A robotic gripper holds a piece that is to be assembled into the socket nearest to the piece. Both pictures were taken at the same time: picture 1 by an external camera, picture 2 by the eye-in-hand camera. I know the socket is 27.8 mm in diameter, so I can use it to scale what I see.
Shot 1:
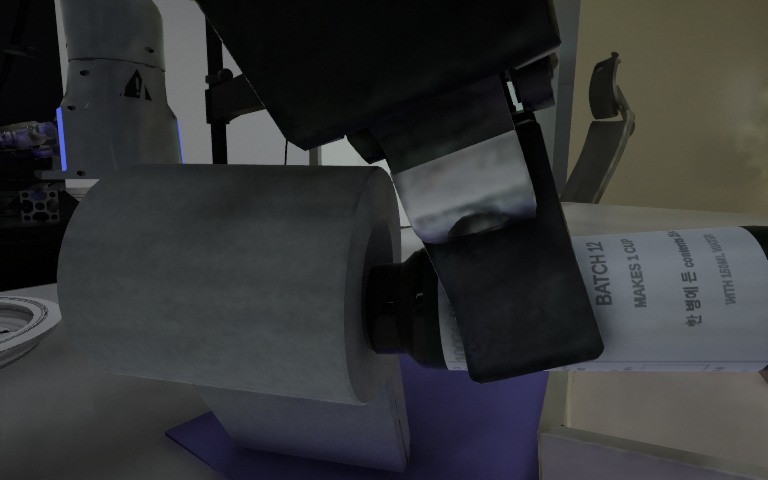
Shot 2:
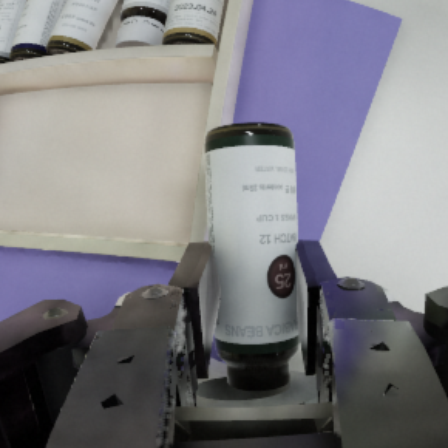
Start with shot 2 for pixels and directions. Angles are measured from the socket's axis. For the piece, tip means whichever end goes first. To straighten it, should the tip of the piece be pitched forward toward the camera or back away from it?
The tip should be pitched forward toward the camera.

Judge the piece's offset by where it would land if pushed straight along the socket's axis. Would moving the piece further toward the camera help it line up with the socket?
Yes

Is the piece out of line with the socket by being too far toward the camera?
No

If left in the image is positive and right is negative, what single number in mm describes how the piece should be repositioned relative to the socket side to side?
+5.2 mm
